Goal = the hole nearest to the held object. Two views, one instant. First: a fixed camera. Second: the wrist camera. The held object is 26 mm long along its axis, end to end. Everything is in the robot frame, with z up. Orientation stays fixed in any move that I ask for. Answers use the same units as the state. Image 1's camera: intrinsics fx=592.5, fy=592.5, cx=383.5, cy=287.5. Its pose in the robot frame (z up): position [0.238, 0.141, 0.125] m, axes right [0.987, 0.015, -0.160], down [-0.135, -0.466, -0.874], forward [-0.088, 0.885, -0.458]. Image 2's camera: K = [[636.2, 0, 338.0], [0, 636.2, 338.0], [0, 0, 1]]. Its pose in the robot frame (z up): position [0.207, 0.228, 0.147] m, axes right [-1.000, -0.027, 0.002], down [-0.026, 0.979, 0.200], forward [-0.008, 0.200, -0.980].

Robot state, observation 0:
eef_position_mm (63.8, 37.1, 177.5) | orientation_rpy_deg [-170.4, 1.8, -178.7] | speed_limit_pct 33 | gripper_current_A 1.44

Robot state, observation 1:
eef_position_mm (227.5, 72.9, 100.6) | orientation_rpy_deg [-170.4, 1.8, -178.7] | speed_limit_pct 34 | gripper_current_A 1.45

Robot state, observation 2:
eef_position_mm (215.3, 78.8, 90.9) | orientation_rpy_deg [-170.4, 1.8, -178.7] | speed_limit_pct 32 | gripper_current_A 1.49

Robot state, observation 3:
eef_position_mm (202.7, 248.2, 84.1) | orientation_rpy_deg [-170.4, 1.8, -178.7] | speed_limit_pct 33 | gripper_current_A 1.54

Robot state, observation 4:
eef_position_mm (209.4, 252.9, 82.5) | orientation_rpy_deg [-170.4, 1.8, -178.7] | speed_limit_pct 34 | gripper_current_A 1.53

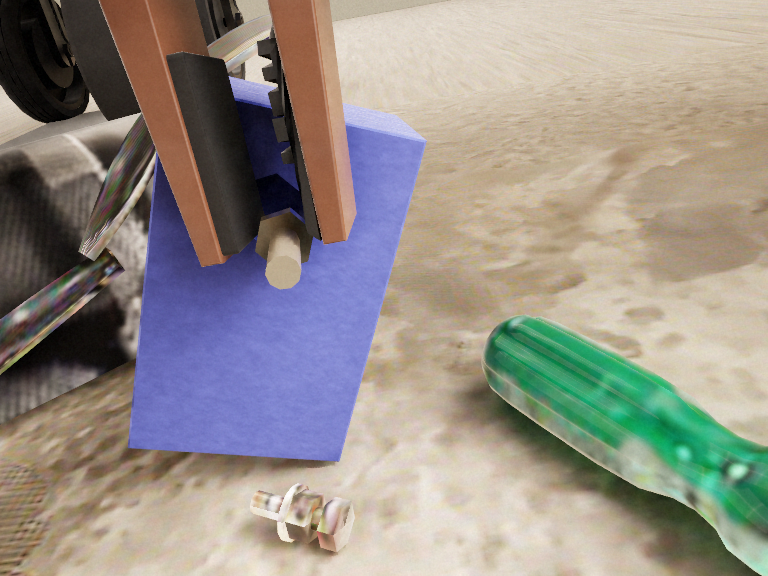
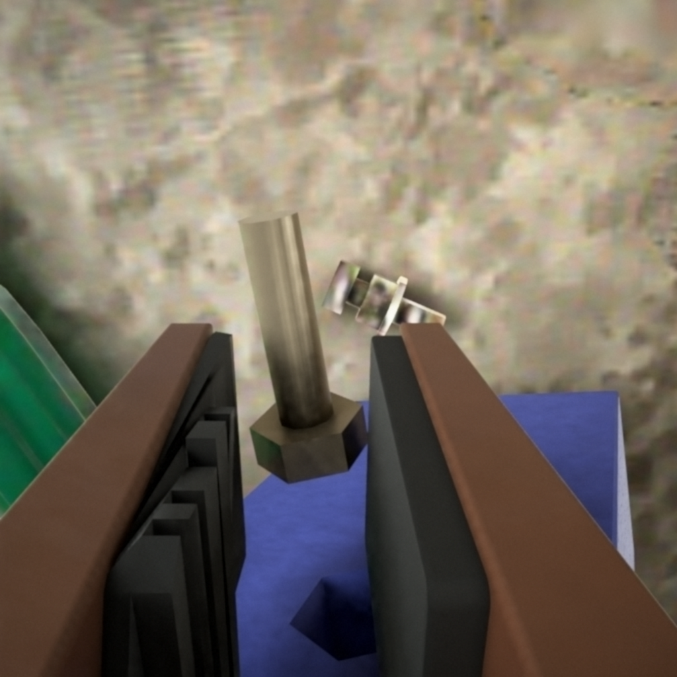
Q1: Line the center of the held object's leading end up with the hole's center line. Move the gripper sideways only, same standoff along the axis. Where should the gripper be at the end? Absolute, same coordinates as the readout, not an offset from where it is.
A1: (206.7, 252.3, 82.4)
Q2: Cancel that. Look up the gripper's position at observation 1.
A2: (227.5, 72.9, 100.6)
